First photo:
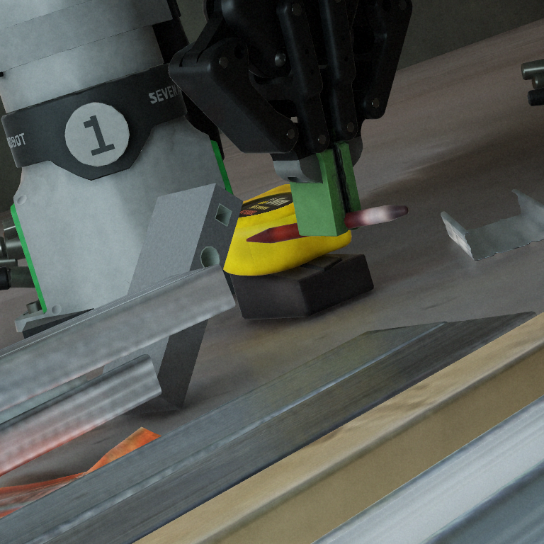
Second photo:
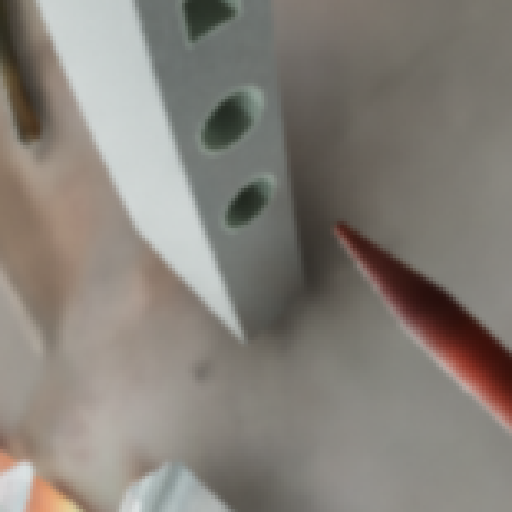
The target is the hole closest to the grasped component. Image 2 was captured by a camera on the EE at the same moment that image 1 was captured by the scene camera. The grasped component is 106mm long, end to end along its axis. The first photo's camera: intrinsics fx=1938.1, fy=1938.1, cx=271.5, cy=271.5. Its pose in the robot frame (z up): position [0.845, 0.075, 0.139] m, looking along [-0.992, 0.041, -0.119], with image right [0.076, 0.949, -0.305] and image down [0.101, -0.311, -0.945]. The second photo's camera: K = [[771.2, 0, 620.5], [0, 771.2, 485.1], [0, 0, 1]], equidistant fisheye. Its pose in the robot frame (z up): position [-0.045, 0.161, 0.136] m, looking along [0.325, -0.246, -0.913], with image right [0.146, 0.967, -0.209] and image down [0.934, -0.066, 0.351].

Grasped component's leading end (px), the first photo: (246, 240)
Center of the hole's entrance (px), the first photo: (210, 258)
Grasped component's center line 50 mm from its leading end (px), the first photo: (319, 226)
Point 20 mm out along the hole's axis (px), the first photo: (237, 253)
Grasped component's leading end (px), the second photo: (335, 223)
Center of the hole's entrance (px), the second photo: (231, 120)
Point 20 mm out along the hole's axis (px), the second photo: (315, 198)
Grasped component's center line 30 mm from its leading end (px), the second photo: (498, 379)
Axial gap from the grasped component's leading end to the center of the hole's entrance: 27 mm
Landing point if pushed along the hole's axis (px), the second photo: (214, 110)
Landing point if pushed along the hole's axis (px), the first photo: (209, 247)
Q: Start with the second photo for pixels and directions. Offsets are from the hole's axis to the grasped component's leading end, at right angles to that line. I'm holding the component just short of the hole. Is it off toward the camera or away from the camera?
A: It's off toward the camera.
